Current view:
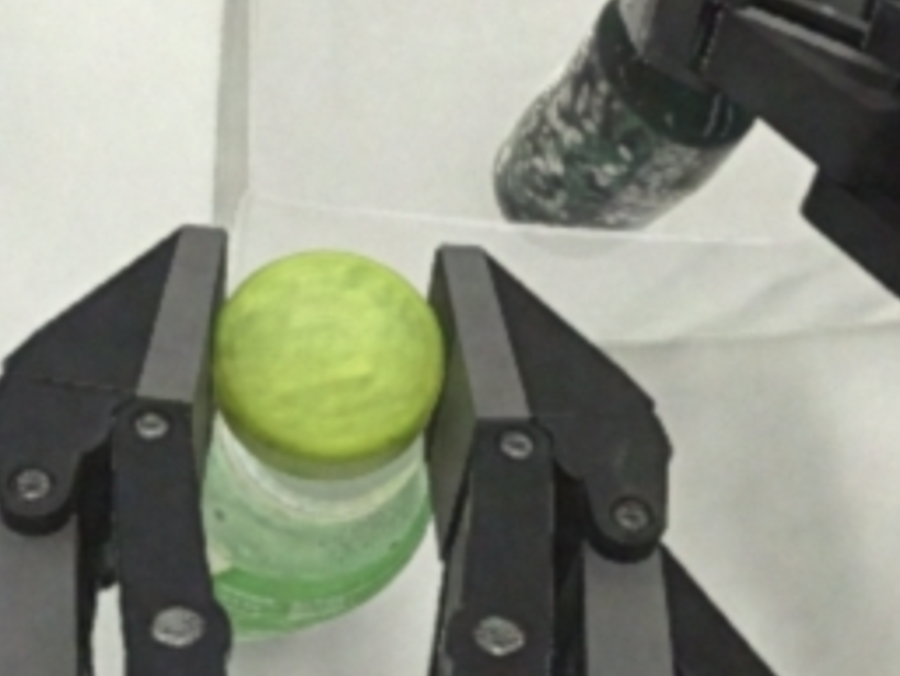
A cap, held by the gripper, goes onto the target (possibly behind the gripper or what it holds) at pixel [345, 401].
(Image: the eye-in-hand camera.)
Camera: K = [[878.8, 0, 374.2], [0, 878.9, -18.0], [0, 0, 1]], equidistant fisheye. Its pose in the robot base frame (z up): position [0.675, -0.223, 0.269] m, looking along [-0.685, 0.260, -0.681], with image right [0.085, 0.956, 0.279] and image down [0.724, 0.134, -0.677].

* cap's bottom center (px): (324, 376)
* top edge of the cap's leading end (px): (327, 278)
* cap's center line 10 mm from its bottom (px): (328, 350)
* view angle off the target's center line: 22°
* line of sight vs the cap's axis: 20°
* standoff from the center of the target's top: 0.35 cm
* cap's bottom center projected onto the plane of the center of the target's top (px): (318, 383)
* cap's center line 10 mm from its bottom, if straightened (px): (342, 352)

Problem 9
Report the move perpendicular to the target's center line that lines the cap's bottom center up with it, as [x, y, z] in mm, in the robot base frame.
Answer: [2.7, 3.7, 0.0]

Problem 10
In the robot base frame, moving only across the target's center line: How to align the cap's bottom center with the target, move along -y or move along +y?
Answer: +y

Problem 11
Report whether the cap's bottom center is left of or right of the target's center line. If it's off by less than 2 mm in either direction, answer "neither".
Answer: left

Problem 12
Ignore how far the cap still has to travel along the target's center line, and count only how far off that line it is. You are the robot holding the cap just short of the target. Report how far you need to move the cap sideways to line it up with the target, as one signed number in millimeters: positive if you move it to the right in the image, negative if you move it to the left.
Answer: +3.9 mm

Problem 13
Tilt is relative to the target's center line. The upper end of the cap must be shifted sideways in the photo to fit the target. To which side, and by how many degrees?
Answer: Right, 10°

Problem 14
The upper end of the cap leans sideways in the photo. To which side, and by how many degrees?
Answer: Left, 10°

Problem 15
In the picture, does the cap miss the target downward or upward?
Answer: It misses upward in the picture.

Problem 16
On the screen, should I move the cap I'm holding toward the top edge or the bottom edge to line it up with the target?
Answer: bottom

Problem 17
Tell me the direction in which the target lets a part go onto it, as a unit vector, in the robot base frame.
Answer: [0.00, 0.00, -1.00]

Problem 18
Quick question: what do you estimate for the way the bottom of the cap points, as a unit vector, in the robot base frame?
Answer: [0.03, 0.18, -0.98]
